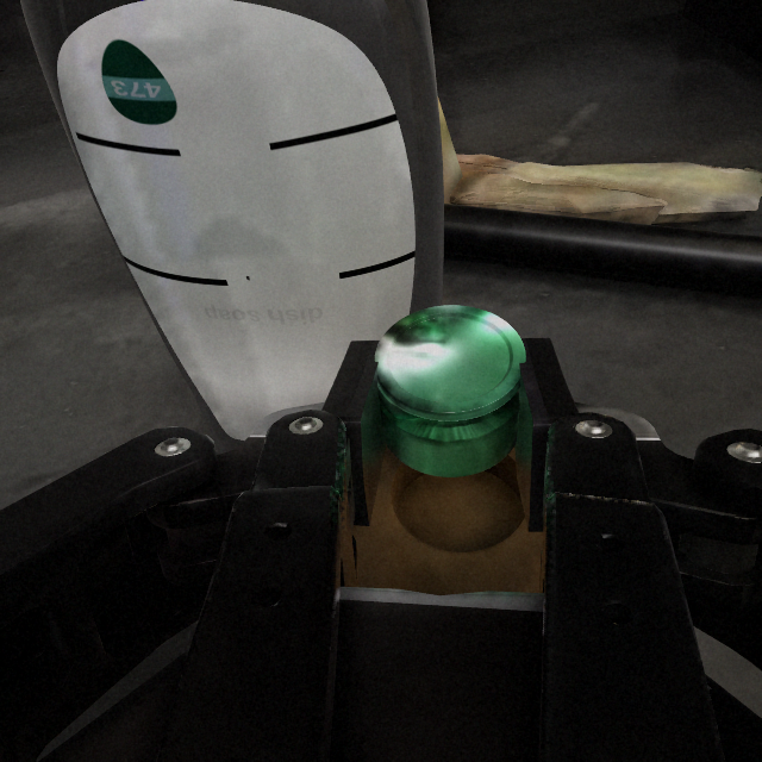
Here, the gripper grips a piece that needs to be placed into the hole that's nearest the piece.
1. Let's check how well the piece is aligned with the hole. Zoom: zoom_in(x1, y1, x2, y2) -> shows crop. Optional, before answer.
zoom_in(310, 320, 680, 690)
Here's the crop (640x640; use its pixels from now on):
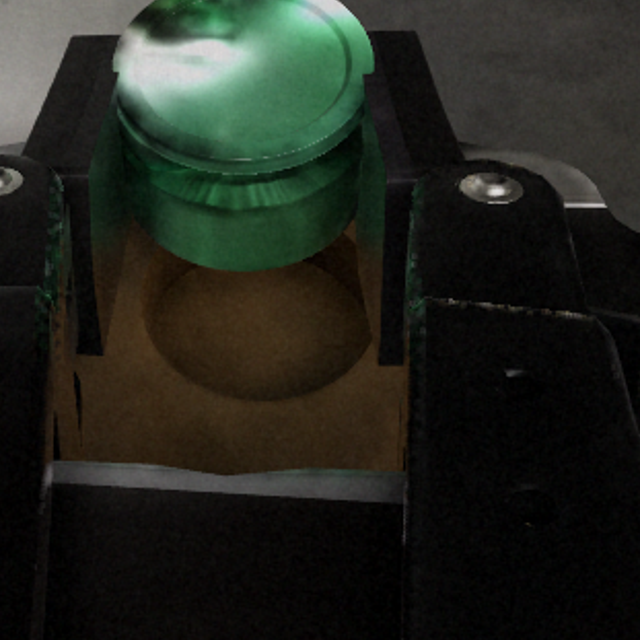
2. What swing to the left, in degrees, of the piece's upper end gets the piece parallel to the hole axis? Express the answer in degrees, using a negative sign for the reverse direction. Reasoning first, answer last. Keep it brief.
Bottom at (242, 170)
10 mm back along its center line: (240, 117)
If it were straight, that would be at (241, 114)
The difference has a component of 0.7 px to the left
At about 8.46 px/mm, that's 0.7 / 8.46 = 0.1 mm
Its upper end leans asin(0.1 / 10) = 1° that way, so its bottom points to the right
Answer: -1
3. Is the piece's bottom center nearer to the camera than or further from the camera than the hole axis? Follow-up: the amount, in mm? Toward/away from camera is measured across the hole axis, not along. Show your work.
Bottom at (242, 170), hole at (258, 294)
Gap along the axis ≈ 23.5 mm
Pushed straight in, it lands at (245, 281)
Its miss has a component of 12.9 px further from the camera
Scale that way ≈ 5.9 px/mm
Offset = 12.9 / 5.9 = 2.2 mm
Answer: 2.2 mm further
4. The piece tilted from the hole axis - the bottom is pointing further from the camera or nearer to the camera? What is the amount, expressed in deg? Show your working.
Bottom at (242, 170)
10 mm back along its center line: (240, 117)
If it were straight, that would be at (241, 114)
The difference has a component of 3.2 px nearer to the camera
At about 6.0 px/mm, that's 3.2 / 6.0 = 0.5 mm
Its upper end leans asin(0.5 / 10) = 3° that way, so its bottom points further from the camera
Answer: 3° further
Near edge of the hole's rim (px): (260, 401)
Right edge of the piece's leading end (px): (367, 168)
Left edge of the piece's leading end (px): (121, 172)
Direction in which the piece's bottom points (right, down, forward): [0.10, 0.67, 0.74]
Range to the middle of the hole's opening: 15.4 cm
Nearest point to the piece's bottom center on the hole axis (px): (257, 183)
